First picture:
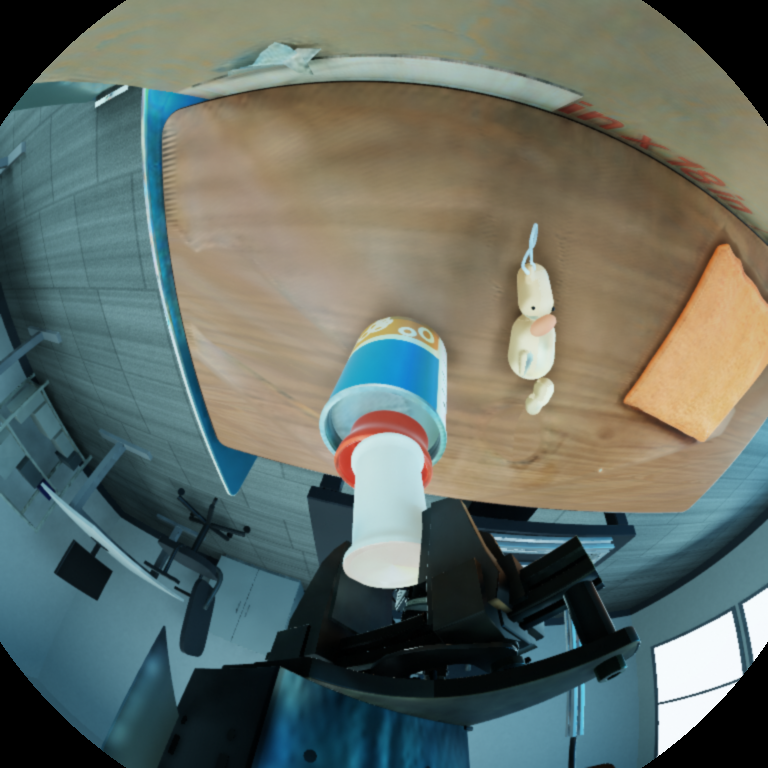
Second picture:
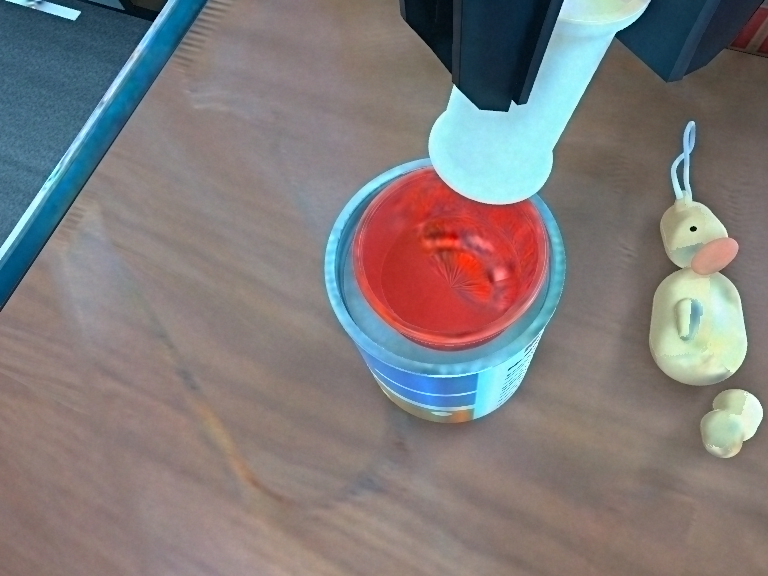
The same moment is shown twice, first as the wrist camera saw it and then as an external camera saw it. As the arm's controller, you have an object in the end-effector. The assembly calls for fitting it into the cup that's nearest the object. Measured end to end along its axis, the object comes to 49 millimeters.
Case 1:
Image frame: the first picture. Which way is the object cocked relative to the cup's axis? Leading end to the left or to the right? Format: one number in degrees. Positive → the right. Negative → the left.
-10
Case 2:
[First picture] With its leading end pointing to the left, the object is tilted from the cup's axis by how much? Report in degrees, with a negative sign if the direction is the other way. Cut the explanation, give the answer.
10
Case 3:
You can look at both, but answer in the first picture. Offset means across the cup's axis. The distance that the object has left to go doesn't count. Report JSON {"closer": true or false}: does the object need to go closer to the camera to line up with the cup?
{"closer": false}
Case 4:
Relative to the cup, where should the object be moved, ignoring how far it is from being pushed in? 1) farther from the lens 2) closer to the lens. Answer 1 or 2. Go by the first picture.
1
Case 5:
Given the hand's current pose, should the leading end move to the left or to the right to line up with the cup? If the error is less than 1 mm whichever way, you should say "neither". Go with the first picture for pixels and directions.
left
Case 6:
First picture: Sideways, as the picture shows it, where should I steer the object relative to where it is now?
Further left
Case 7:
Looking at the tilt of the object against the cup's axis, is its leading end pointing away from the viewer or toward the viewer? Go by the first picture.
away
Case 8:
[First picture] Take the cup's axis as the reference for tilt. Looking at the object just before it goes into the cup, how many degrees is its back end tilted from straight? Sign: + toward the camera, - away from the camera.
+9°
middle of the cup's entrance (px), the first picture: (382, 471)
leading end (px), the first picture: (387, 460)
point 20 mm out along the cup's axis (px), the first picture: (374, 506)
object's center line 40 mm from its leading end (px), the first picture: (391, 544)
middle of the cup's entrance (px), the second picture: (448, 246)
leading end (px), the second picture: (489, 153)
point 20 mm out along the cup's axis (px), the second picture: (446, 205)
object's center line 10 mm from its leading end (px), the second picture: (501, 124)
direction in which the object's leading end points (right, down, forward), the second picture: [-0.10, 0.44, 0.89]
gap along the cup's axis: 10.2 mm
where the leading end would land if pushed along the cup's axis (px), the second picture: (487, 177)
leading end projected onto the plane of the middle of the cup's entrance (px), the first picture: (391, 442)
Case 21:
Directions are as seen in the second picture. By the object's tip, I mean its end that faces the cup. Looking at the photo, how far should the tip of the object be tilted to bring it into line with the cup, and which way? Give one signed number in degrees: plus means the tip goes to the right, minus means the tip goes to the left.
12°
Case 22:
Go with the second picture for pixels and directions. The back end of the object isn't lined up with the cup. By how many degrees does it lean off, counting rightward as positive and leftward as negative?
+12°
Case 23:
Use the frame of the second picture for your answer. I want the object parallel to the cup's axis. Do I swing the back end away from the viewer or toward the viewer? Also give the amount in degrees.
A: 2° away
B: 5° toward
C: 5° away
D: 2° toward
B
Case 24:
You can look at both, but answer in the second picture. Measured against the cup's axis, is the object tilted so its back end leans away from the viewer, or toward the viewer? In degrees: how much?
away, 5°
